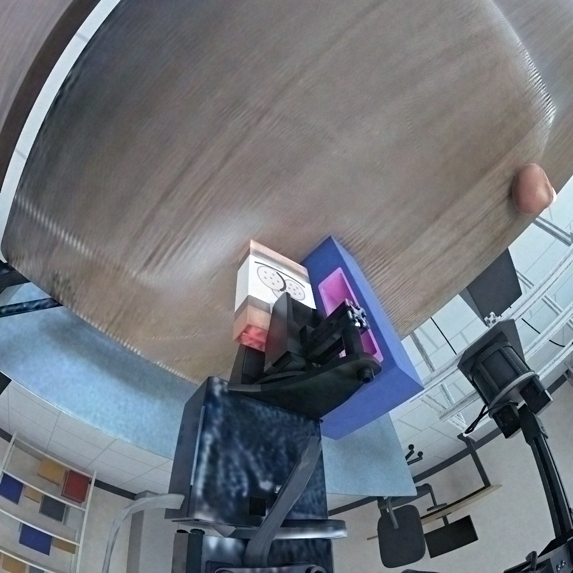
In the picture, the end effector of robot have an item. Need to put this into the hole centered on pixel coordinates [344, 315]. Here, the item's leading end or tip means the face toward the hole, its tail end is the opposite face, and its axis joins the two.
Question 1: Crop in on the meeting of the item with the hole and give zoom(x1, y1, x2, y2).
zoom(200, 230, 400, 430)
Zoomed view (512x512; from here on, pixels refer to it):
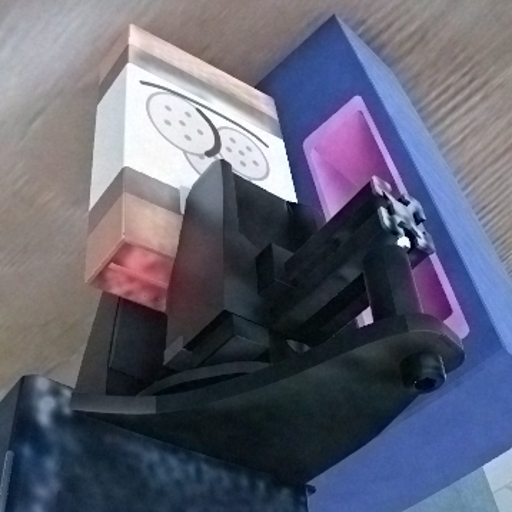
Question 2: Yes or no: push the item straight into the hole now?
No. Swing the item's tail end 11° toward the top of the picture, pivoting on its leading end. Twist it 5° counterclockwise, as seen from its tail end. Shift the item 12.4 mm toward the top of the picture and 12.3 mm to the near side. Then slide it straight in.
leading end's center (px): (275, 208)
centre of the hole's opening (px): (369, 218)
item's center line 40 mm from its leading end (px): (134, 144)
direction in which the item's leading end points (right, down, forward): [0.82, 0.39, 0.42]
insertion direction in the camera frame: [0.71, 0.55, 0.44]
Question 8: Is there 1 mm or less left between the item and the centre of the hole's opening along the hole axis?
no
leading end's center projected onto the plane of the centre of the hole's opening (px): (315, 238)
